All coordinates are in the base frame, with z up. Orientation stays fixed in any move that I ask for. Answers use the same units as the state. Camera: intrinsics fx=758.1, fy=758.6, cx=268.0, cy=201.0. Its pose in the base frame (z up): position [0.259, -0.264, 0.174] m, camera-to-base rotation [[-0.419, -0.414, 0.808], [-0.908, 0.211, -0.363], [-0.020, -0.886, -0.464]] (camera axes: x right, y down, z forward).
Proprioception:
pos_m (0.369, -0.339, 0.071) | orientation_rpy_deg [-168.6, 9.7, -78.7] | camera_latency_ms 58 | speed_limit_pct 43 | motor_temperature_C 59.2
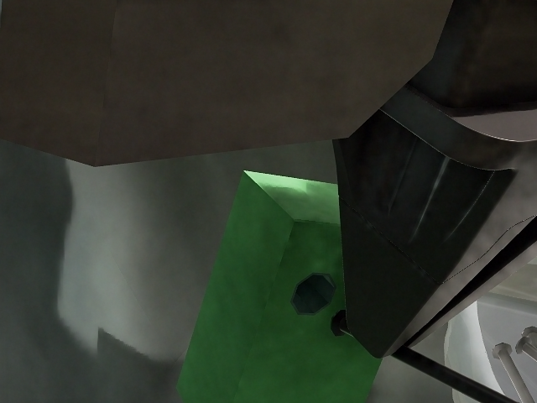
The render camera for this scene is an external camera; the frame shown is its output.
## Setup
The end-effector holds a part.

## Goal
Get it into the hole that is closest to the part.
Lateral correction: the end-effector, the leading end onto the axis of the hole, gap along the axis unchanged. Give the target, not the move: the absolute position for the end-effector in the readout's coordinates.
(0.369, -0.339, 0.071)

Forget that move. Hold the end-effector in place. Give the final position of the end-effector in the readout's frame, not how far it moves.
(0.369, -0.339, 0.071)
